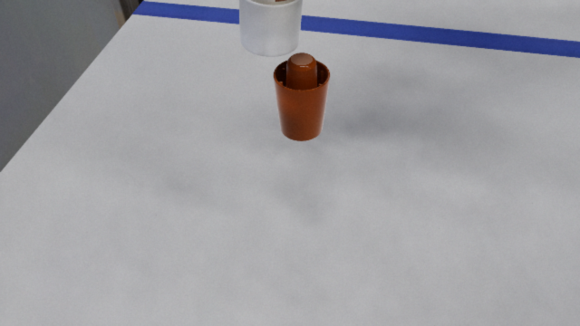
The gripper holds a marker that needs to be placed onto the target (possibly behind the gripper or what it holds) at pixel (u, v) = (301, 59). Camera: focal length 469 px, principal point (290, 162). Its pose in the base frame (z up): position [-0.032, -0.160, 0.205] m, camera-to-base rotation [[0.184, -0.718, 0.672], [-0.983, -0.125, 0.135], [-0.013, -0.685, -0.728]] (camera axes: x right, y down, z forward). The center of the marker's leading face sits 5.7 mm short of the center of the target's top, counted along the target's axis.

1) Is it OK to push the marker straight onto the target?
No. Swing the marker's tail end 4 degrees left, pivoting on its lower end. Shift the marker 10 mm right and 2 mm to the near side. Then guide it straight on.

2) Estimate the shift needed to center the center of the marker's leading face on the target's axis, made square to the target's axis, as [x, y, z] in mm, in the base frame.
[0.1, -9.8, 0.0]

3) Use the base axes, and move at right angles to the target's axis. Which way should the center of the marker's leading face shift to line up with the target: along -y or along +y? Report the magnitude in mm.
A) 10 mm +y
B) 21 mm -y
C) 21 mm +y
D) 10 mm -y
D

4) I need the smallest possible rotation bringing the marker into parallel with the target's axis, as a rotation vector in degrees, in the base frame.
[-4, -1, 0]

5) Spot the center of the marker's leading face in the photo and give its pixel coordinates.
(269, 40)

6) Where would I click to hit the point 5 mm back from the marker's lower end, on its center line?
(270, 25)

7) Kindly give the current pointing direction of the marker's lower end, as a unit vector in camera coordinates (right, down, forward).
[-0.06, 0.68, 0.73]

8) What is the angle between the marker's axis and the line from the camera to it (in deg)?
58

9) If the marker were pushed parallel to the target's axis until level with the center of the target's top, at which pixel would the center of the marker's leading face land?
(270, 56)

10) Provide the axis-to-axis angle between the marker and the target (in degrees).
4
